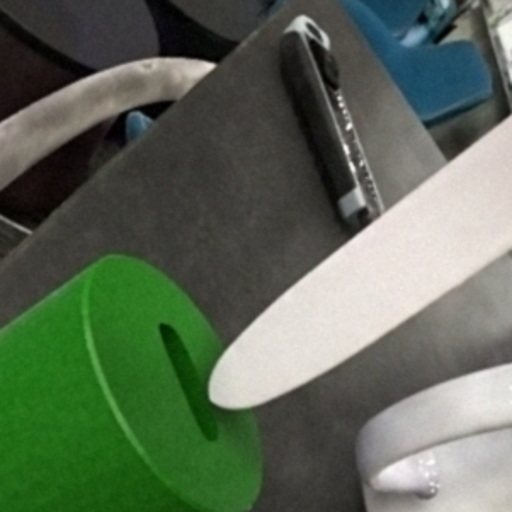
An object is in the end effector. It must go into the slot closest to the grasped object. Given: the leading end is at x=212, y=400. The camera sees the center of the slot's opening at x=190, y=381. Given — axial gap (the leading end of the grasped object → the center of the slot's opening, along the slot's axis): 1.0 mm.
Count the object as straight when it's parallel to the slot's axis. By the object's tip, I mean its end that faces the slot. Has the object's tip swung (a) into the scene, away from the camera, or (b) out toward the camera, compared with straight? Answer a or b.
b
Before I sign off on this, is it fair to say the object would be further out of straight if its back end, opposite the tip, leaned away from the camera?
Yes
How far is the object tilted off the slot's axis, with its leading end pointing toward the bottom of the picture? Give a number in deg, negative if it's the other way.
9
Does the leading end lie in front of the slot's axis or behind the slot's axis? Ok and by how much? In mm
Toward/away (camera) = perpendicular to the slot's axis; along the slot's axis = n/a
Behind, 1.9 mm
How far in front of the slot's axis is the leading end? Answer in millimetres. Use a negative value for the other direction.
-1.9
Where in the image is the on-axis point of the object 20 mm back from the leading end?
x=315, y=324
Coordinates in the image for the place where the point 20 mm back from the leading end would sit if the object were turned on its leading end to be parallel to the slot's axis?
x=324, y=342
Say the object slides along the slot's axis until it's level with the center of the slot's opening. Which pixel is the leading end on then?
x=207, y=402
